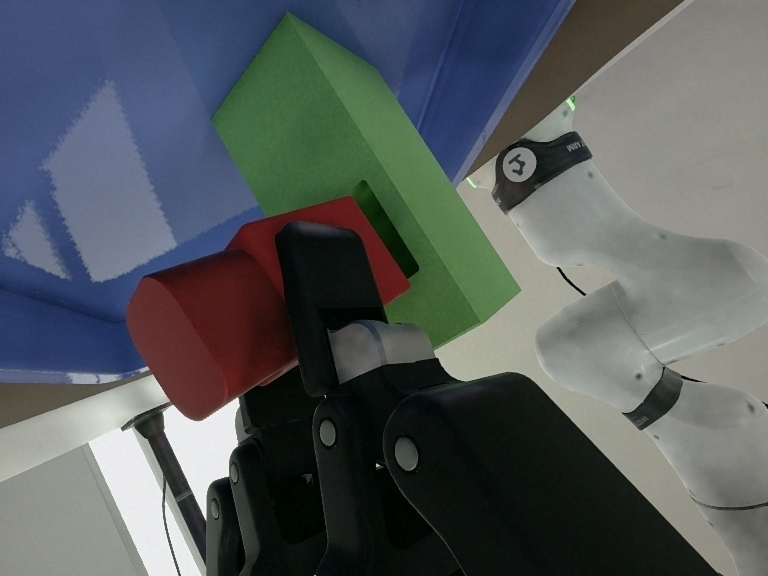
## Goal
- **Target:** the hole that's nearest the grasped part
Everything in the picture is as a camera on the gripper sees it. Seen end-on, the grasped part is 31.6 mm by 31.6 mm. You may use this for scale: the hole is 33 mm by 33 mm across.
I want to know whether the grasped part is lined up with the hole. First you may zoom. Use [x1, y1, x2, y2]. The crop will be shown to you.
[50, 50, 510, 510]
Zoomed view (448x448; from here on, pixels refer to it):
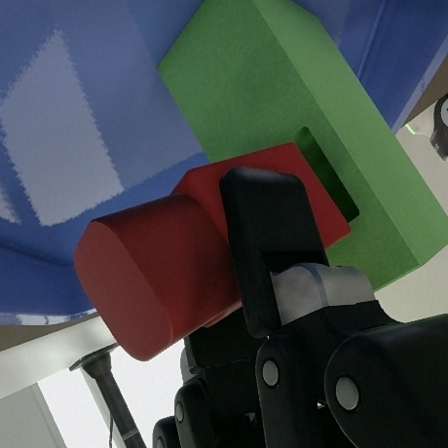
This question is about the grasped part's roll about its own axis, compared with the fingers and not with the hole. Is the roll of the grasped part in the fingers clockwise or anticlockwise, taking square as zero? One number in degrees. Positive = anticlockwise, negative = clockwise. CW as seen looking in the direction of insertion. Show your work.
Across its leading end, its midline runs from x=264, y=169 to x=319, y=252
Square in the fingers, that would run from x=263, y=169 to x=320, y=252
So it's rolled about 1° clockwise
Final answer: -1
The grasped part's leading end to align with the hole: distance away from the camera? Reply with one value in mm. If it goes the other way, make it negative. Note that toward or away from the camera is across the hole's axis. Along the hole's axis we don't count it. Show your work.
Leading end at x=291, y=210, hole at x=296, y=197
Gap along the axis ≈ 5.5 mm
Pushed straight in, it lands at x=301, y=209
Its miss has a component of 2.5 px nearer to the camera
Scale that way ≈ 2.58 px/mm
Offset = 2.5 / 2.58 = 1.0 mm
Final answer: 1.0
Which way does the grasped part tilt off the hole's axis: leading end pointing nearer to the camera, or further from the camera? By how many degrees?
nearer, 8 degrees
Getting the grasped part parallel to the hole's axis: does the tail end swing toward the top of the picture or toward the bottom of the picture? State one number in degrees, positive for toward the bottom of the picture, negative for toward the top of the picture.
-10
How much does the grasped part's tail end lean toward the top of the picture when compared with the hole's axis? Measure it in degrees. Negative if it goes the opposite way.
-10
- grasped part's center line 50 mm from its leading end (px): x=149, y=280
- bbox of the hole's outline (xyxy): [241, 124, 361, 264]
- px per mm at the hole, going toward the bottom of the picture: 3.1
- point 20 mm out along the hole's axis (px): x=258, y=203
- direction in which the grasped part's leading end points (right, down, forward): [0.55, -0.34, 0.76]
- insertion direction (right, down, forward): [0.48, -0.15, 0.86]
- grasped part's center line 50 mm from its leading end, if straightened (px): x=155, y=237
